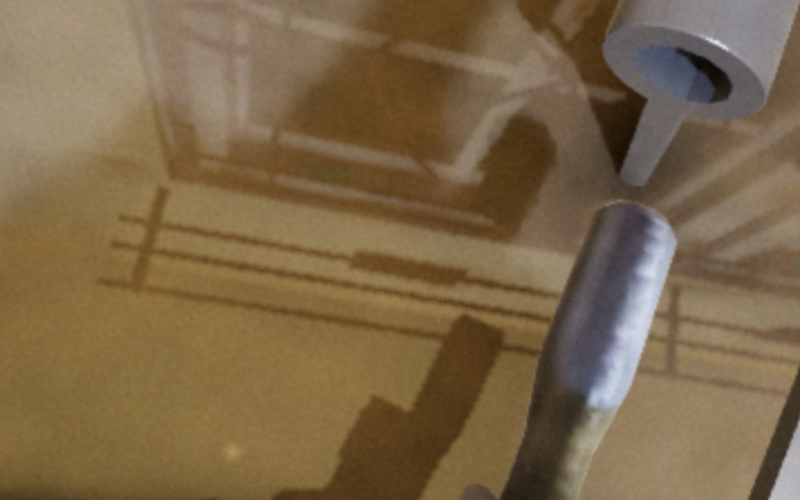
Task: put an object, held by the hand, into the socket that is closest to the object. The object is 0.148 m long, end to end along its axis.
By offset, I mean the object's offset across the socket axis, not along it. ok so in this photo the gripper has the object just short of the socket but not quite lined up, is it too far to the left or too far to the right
too far to the right
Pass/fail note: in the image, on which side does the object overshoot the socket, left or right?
Right
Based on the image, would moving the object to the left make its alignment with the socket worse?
No
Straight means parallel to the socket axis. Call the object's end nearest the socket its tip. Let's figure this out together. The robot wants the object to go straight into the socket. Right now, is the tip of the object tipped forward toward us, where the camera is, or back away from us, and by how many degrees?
Back away from us, 12 degrees.
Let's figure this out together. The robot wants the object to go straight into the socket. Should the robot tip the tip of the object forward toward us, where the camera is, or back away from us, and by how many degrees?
Forward toward us, 12 degrees.
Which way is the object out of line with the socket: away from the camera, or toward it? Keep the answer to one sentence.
It is out of line toward the camera.
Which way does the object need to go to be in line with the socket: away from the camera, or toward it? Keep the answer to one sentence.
It needs to go away from the camera.
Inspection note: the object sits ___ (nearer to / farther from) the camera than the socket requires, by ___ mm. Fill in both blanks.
Nearer to, 3.1 mm
